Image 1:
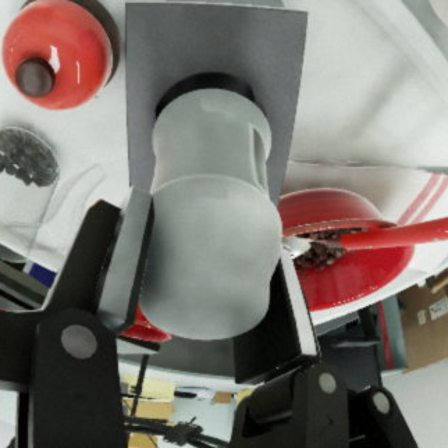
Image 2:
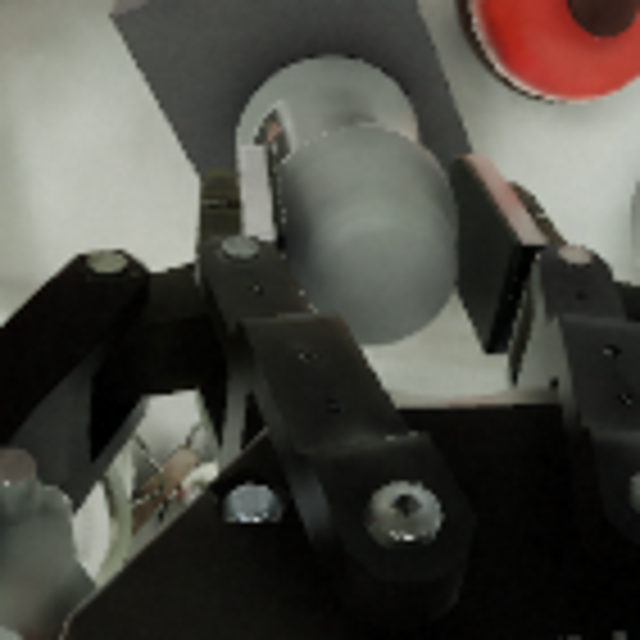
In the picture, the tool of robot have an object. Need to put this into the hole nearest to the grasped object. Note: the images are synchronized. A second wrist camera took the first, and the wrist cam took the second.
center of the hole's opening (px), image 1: (210, 128)
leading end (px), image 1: (211, 141)
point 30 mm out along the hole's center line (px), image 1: (219, 168)
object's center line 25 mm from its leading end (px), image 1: (210, 185)
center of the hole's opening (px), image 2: (328, 139)
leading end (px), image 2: (327, 144)
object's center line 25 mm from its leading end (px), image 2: (342, 183)
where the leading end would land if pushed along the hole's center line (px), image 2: (325, 131)
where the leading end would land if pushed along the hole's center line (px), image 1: (210, 134)
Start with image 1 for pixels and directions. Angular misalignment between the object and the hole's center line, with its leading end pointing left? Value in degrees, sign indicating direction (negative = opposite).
-8.2
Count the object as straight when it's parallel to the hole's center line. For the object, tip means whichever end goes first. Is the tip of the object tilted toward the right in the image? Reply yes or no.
yes
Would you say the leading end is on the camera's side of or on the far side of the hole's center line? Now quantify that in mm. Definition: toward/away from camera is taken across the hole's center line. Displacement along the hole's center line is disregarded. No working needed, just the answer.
2 mm to the far side
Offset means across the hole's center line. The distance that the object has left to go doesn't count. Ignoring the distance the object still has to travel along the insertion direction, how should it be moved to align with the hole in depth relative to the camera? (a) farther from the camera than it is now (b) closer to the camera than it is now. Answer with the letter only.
b
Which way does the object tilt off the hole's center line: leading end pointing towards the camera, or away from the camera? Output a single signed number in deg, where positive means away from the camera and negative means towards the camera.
-5.4
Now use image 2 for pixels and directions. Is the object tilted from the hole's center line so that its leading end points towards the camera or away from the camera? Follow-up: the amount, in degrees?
8.7° away
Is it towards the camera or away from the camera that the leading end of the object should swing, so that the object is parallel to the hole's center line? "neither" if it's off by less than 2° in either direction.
towards
